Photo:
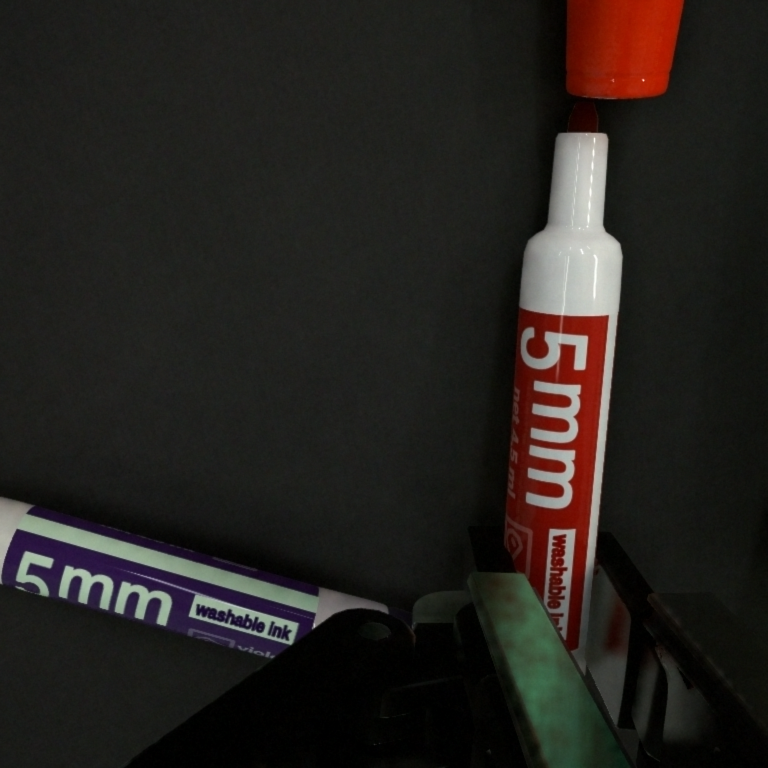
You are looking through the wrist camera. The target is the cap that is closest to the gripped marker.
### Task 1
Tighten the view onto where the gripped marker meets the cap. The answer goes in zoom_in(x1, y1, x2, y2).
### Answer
zoom_in(390, 30, 670, 310)
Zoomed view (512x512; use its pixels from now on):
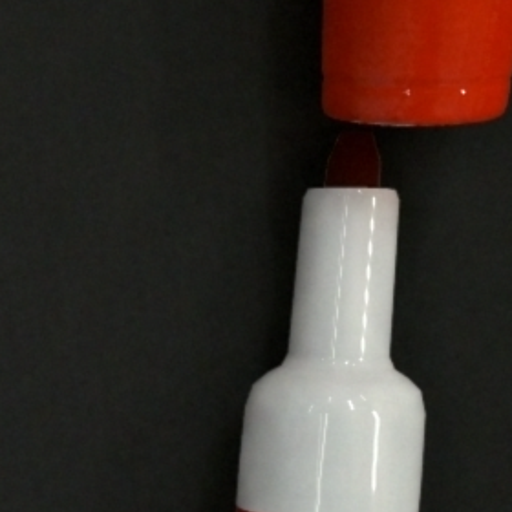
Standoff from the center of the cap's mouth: 2.4 mm
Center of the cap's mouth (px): (412, 113)
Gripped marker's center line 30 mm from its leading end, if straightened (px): (330, 442)
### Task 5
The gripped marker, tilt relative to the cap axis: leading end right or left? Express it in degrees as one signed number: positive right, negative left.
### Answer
-1
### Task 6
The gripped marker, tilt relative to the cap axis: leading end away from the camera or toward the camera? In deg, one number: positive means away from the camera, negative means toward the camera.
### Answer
13
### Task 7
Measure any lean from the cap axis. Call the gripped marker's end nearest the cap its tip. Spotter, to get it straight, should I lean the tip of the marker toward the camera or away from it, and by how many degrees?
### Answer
Toward the camera, 13°
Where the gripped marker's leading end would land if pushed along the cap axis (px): (358, 105)
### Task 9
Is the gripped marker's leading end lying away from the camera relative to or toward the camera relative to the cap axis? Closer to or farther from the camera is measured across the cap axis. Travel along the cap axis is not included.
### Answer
Away
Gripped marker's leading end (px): (356, 132)
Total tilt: 13 deg
